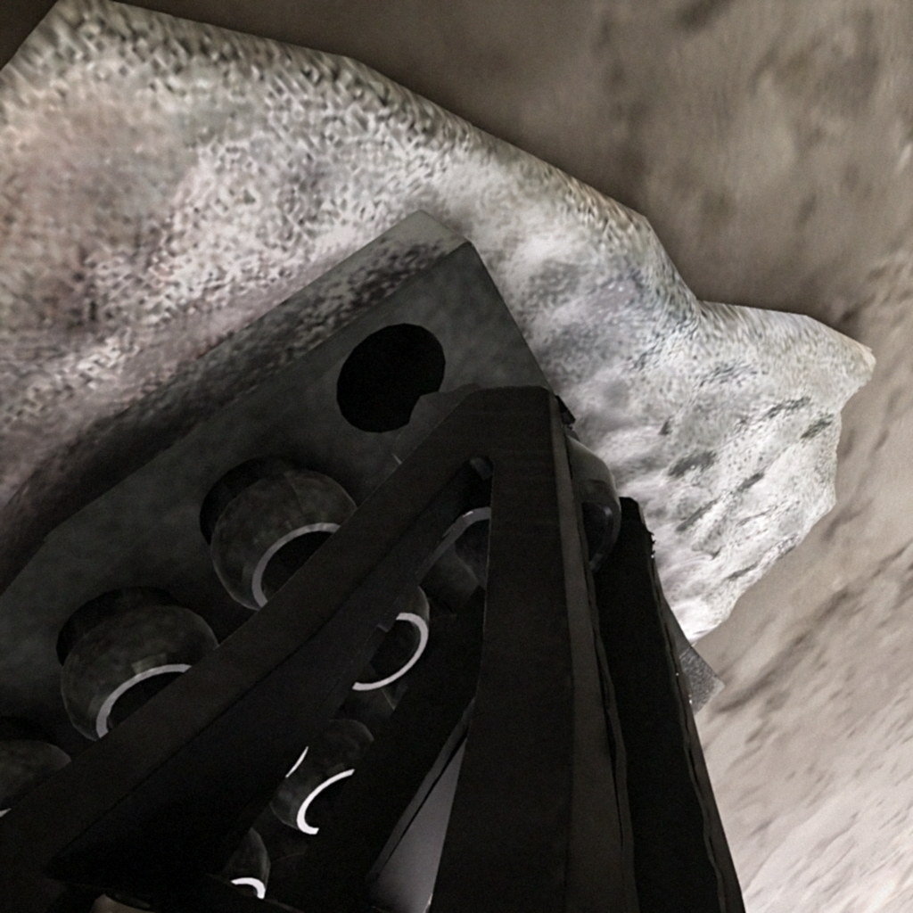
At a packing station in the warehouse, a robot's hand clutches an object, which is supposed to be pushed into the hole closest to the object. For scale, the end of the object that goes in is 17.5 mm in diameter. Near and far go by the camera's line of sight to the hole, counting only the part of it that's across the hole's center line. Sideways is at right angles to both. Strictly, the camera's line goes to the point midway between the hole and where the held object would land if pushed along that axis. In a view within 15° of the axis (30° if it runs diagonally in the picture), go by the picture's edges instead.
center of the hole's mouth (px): (392, 379)
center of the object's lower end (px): (443, 434)
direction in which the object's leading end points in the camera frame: [-0.54, -0.50, 0.67]
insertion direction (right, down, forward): [-0.52, -0.52, 0.68]
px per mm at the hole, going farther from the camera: 5.0
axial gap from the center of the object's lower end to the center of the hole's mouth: 14.1 mm
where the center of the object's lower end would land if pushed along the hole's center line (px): (395, 387)
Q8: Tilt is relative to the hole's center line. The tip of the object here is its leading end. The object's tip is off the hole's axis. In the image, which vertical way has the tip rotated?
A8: Down
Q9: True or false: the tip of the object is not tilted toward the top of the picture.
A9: True
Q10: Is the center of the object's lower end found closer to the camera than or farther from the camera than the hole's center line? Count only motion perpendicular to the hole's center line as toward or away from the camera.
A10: farther
